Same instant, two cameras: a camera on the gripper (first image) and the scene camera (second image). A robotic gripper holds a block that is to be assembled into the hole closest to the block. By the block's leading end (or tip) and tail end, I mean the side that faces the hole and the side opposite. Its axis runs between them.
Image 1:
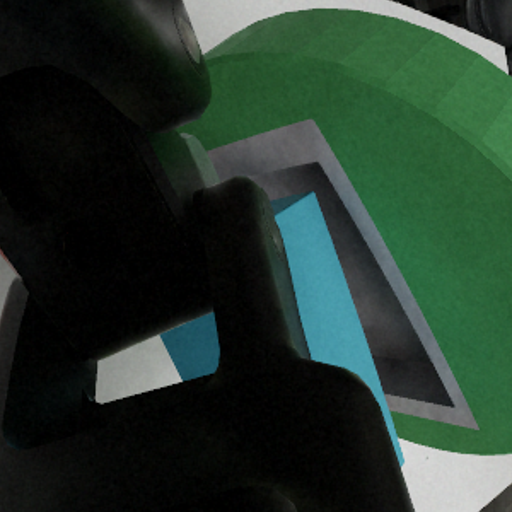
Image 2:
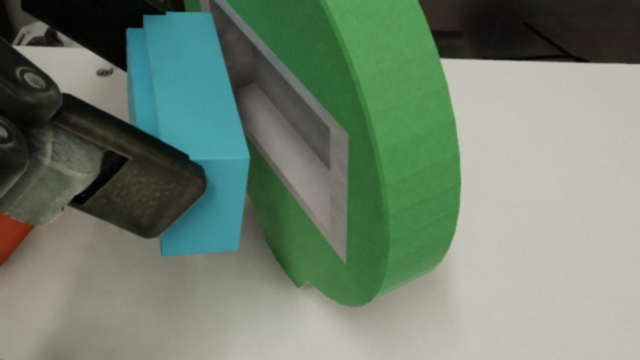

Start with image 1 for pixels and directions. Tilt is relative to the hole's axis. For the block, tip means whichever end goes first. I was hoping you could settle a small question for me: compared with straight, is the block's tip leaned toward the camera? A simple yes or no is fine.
No
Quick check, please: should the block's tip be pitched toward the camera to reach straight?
Yes
